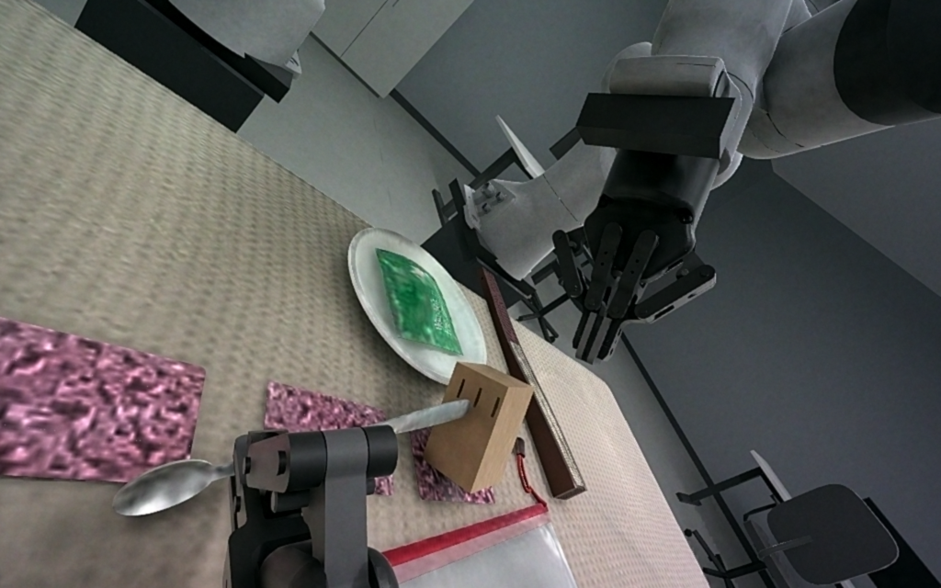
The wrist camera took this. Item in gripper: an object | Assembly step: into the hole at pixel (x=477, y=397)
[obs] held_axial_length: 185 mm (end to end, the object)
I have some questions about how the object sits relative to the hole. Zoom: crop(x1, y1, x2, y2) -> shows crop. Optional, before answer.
crop(410, 370, 510, 470)
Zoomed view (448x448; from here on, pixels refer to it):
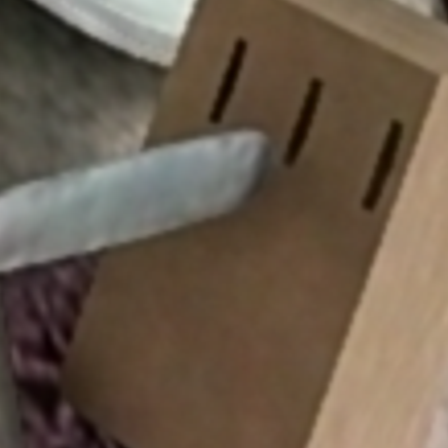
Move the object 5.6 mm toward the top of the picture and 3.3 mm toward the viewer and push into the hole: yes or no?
No. Tilt the object's tail end 7° toward the top of the picture and 8° toward the viewer, pivoting on its leading end. Then make that move, and guide it straight in.
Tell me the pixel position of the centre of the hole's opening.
(304, 122)
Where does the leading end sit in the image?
(272, 162)
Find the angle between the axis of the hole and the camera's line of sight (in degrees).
32°
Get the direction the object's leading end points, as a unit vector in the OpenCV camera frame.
[0.64, 0.05, 0.77]
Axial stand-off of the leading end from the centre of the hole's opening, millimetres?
4.2 mm
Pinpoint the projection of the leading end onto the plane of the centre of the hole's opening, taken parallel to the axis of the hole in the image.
(287, 161)
